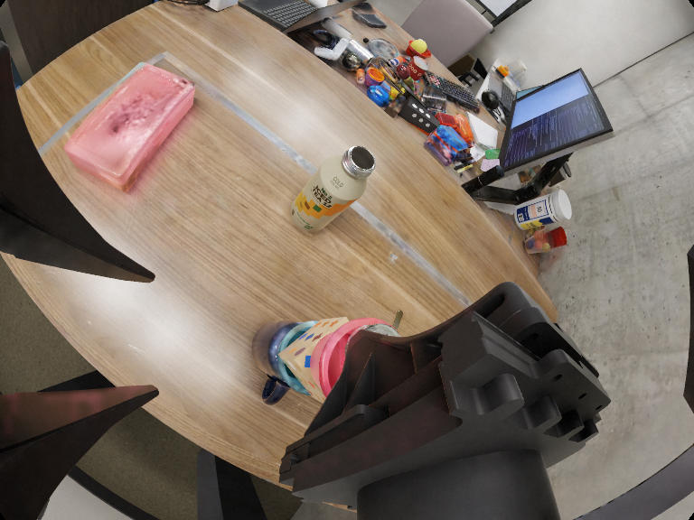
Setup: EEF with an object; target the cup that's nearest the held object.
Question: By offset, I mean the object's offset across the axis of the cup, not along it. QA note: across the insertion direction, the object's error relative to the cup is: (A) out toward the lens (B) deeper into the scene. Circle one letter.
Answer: A
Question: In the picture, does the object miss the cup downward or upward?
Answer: It misses upward in the picture.
